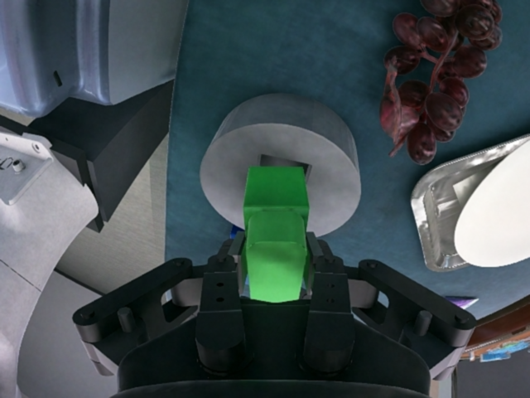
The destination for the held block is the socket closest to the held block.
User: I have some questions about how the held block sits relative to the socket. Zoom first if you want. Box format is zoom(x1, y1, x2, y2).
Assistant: zoom(180, 140, 380, 340)
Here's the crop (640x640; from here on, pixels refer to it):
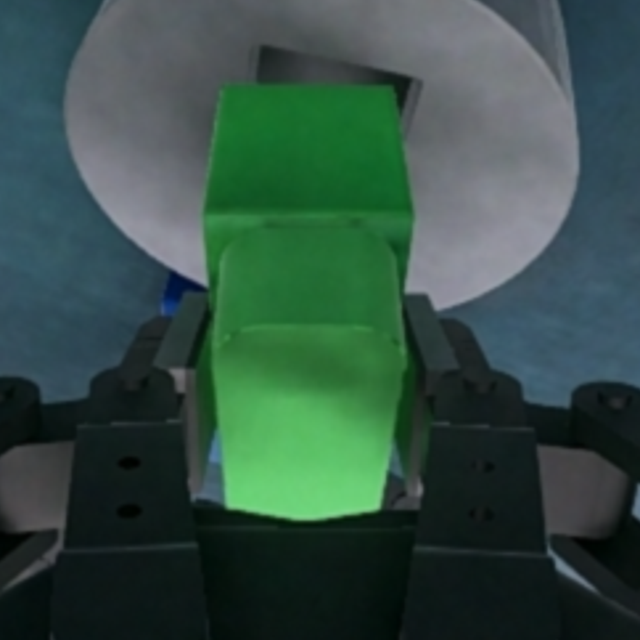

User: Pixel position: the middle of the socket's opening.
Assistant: (313, 175)

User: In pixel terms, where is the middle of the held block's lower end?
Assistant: (305, 214)

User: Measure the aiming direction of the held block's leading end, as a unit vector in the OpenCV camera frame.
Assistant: [0.03, -0.64, 0.77]

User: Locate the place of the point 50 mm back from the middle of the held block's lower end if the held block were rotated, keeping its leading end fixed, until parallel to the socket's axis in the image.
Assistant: (261, 434)

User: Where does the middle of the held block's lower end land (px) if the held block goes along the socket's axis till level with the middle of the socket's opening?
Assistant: (314, 170)

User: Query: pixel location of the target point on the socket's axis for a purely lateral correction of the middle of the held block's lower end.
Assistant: (304, 219)

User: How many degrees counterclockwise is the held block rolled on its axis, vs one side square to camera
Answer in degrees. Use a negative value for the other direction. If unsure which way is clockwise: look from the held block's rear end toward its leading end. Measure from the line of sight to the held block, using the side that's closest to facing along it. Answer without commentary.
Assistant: -1

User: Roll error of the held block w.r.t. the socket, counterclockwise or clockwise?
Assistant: counterclockwise

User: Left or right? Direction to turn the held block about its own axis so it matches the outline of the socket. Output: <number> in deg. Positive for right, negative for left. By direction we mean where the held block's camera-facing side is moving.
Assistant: 8

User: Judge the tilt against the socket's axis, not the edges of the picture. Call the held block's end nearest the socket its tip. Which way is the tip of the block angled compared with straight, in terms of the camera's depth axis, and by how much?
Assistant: Away from the camera, 10°

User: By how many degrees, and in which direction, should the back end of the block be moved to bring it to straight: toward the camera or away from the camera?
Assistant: 10°, away from the camera
